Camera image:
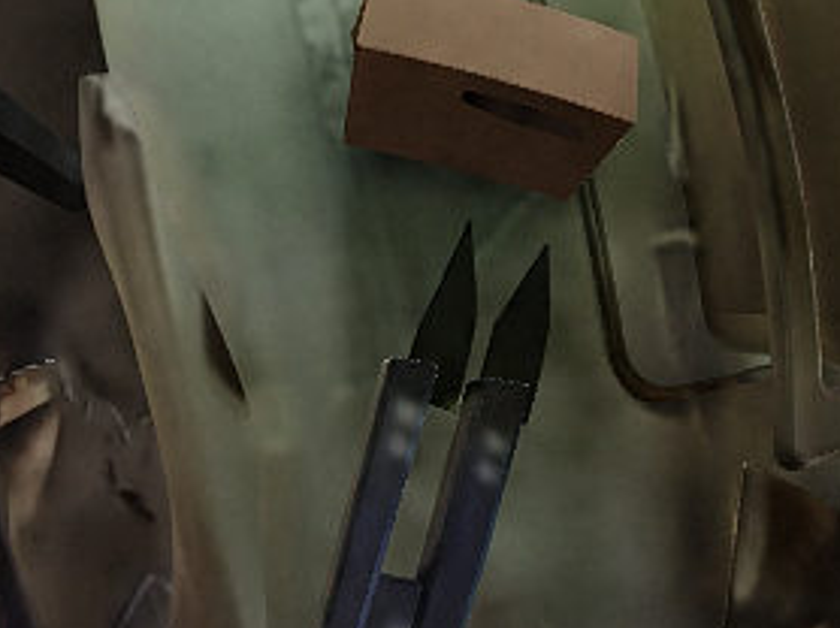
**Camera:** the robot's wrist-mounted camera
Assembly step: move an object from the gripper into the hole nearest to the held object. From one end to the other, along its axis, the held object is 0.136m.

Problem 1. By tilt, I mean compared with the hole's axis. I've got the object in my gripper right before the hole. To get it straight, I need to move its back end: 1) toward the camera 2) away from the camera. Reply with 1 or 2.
1
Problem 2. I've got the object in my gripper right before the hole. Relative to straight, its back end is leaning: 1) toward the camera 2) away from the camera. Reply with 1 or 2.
2
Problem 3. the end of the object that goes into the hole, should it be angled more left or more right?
left
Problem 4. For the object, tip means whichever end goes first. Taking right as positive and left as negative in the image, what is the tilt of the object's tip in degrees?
4°
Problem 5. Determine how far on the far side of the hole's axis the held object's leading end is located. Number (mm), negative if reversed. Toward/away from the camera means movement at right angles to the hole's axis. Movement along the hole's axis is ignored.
-7.3
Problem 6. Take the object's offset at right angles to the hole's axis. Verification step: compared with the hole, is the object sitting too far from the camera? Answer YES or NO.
NO
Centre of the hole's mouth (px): (526, 116)
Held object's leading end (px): (509, 231)
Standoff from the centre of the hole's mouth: 30.4 mm
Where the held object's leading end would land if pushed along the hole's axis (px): (527, 95)
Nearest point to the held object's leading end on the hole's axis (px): (508, 248)
